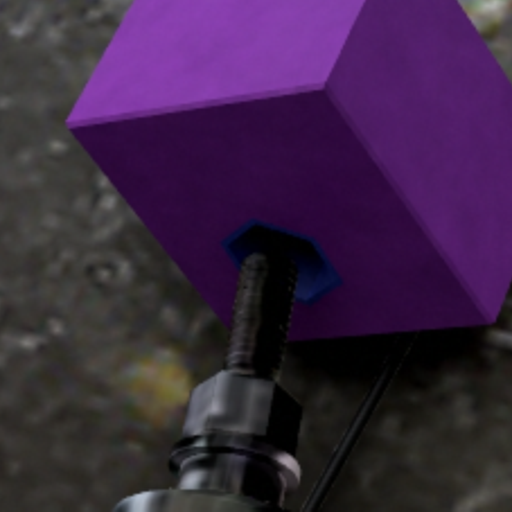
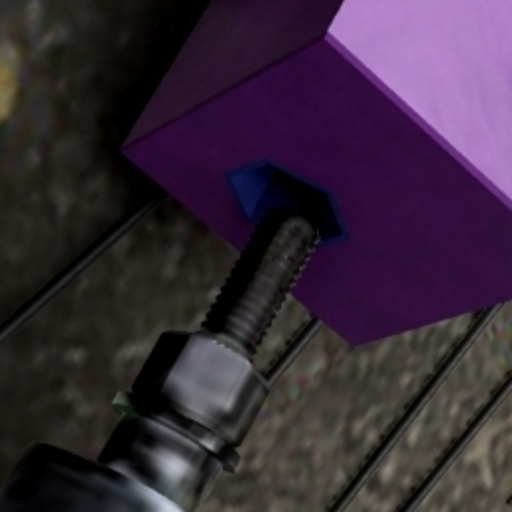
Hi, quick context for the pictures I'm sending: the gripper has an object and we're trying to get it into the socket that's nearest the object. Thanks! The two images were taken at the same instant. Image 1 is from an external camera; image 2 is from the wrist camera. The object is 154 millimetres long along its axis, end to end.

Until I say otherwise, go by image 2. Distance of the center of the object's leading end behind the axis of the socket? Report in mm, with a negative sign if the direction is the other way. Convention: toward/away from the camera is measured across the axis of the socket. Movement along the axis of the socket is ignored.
-1.9

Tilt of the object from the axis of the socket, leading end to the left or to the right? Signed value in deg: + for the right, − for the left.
0

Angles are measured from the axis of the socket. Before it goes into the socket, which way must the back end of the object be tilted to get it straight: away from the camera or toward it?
The back end must be tilted 15° toward the camera.

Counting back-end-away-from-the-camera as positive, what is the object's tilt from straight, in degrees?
15 degrees
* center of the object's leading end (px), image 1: (271, 262)
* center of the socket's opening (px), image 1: (281, 262)
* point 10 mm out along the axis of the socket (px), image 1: (253, 320)
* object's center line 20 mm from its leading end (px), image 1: (246, 400)
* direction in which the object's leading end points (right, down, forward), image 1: [0.14, -0.86, 0.50]
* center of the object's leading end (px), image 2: (295, 218)
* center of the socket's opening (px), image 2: (286, 206)
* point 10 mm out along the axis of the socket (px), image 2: (251, 269)
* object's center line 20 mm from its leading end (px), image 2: (215, 363)
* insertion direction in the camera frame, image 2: [0.43, -0.79, 0.43]
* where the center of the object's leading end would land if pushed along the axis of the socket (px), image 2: (302, 205)
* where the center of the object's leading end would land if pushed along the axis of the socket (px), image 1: (276, 249)
